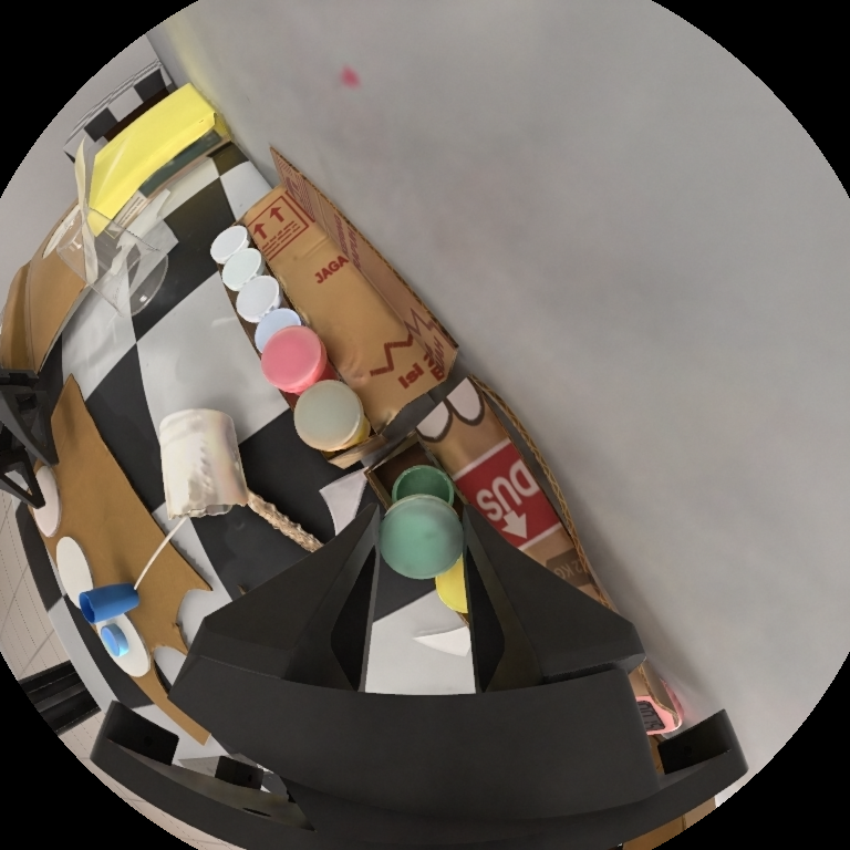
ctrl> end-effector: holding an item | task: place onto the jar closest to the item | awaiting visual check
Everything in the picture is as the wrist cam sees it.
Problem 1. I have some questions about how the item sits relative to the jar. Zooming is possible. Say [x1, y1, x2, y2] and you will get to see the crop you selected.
[340, 480, 550, 690]
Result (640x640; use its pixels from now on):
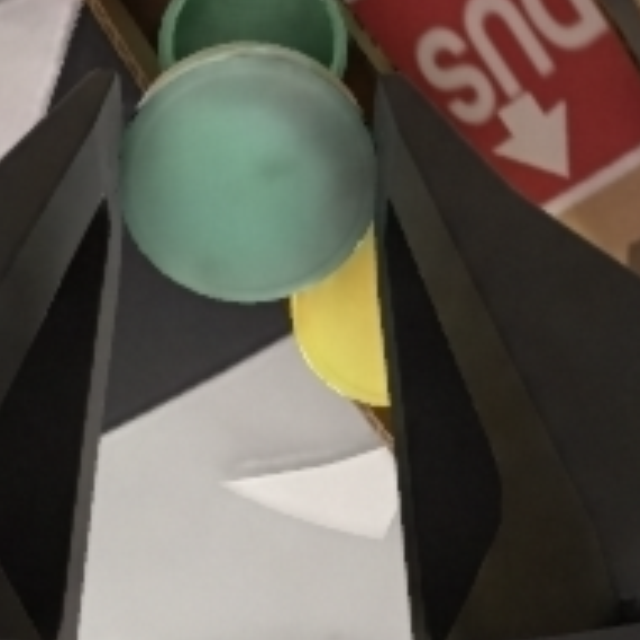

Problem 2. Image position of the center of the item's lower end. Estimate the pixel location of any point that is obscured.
(248, 163)

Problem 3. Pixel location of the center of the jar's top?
(252, 48)

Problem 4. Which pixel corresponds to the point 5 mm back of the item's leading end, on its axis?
(248, 174)

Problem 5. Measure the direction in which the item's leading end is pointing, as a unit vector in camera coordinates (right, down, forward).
[0.00, 0.04, 1.00]

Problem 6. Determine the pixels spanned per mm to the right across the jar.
7.5

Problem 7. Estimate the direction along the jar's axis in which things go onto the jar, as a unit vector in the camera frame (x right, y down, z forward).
[0.00, 0.15, 0.99]

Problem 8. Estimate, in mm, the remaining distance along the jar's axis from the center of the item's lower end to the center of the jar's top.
Hard to tell when looking along the axis: probably 0 to 13 mm. A side view would settle it.

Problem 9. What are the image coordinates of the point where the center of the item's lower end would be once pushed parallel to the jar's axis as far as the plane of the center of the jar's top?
(249, 148)

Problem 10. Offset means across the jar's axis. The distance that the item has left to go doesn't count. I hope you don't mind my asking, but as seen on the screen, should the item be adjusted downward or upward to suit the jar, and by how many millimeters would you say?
Upward, 13.5 mm

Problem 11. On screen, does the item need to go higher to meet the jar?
Yes

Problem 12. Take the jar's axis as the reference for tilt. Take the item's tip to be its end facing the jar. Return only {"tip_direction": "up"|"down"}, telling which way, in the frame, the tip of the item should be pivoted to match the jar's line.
{"tip_direction": "down"}

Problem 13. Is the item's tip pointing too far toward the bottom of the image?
No

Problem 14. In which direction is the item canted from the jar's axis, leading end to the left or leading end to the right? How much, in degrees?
Left, 1°

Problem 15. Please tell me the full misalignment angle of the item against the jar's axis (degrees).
6°
